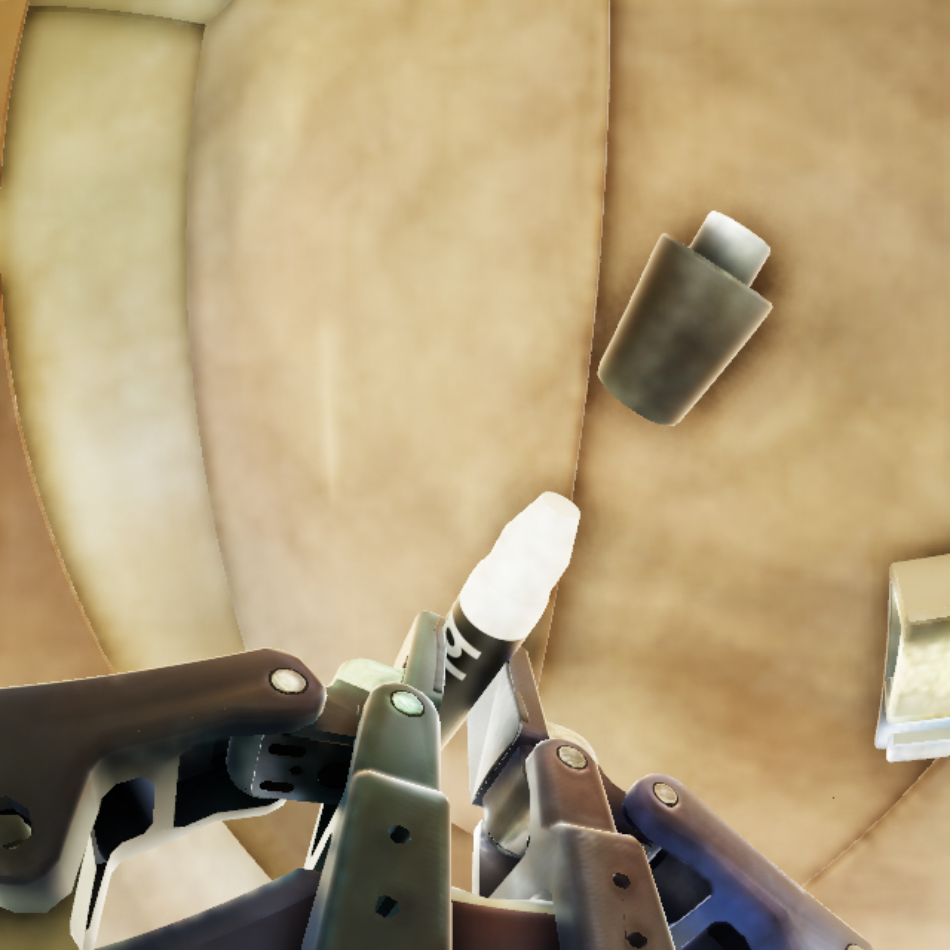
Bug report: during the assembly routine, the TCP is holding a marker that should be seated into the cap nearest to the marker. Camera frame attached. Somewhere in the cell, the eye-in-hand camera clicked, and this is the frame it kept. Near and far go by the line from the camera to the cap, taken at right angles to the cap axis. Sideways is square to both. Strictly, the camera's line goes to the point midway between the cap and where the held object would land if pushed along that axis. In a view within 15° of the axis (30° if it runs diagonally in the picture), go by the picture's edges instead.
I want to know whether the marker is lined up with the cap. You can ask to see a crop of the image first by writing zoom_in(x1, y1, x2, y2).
zoom_in(430, 350, 800, 720)
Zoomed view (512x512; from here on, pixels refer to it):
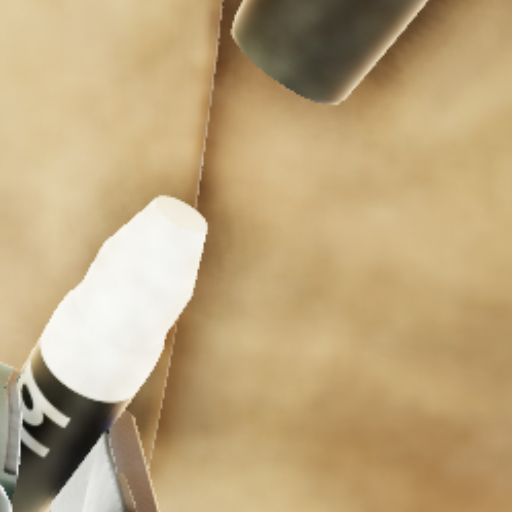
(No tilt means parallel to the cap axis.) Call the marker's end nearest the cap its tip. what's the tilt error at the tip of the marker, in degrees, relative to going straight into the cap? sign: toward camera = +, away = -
-10°
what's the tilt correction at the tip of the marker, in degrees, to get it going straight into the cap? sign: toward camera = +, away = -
+10°
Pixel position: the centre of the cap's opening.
(288, 60)
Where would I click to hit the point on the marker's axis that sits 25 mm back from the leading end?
(101, 343)
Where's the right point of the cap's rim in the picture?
(341, 98)
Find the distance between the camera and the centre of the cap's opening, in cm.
7.8 cm
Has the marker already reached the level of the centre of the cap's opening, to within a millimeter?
no
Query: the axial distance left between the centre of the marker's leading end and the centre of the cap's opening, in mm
26.6
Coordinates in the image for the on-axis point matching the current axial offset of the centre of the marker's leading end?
(178, 221)
